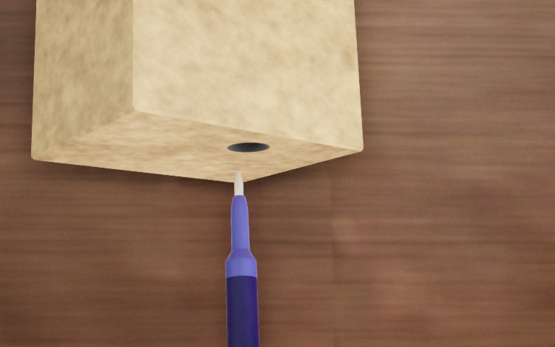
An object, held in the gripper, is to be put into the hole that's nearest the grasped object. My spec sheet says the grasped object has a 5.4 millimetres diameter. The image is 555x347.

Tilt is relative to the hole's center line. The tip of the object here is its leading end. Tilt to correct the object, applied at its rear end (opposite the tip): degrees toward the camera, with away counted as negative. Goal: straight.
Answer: -11°
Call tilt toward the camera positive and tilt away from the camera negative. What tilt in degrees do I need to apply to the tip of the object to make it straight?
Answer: +11°
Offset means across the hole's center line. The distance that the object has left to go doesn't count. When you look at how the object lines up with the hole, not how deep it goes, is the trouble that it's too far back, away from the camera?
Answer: No
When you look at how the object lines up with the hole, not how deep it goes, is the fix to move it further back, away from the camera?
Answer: Yes
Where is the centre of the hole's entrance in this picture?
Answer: [248, 147]
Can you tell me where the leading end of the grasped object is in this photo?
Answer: [238, 171]
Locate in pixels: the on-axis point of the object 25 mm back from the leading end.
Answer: [242, 308]
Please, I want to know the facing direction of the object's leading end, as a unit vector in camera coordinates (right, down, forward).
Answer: [-0.05, -0.93, 0.38]
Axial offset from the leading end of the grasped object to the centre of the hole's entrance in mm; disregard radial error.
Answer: 5 mm
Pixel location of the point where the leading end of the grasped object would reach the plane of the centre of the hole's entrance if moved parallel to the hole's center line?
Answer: [237, 144]
